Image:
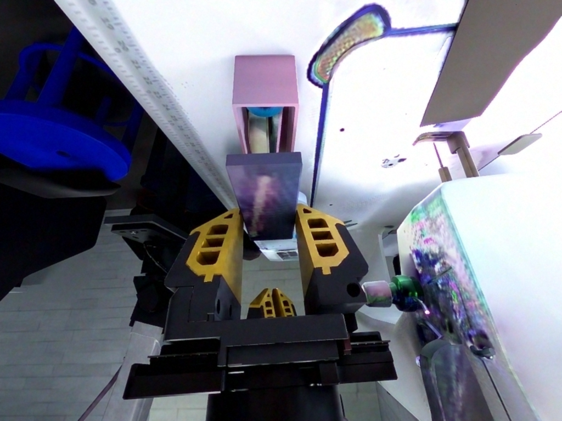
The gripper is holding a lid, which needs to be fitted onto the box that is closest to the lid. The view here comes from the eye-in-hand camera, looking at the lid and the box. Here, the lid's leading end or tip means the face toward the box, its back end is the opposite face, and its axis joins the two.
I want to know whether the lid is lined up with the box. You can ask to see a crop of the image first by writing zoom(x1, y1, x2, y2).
zoom(150, 70, 360, 280)
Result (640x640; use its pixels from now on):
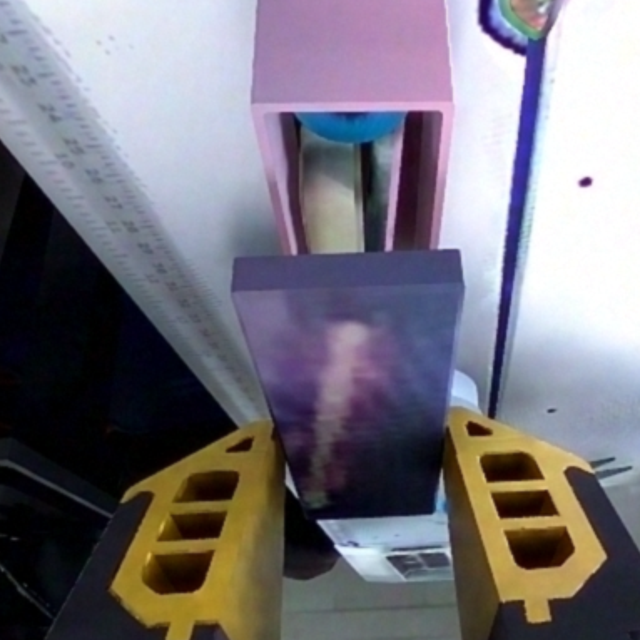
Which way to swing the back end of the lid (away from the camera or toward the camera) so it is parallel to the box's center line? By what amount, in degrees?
away, 7°
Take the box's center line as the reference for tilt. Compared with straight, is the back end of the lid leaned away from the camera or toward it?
Toward the camera
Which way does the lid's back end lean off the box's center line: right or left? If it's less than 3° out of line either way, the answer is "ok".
ok
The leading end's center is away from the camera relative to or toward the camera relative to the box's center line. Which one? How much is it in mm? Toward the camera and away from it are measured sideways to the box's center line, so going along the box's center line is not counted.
away, 10.3 mm
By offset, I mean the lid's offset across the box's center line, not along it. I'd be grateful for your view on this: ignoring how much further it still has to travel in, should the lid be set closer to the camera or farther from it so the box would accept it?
closer
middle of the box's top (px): (361, 272)
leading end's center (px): (361, 407)
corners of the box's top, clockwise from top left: (249, 104), (452, 102), (422, 365), (309, 367)
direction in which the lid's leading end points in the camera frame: [-0.05, -0.88, 0.48]
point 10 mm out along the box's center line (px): (361, 311)
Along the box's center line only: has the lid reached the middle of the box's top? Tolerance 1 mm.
no
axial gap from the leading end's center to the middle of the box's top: 28.3 mm
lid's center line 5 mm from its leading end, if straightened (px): (362, 427)
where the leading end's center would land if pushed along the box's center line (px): (360, 297)
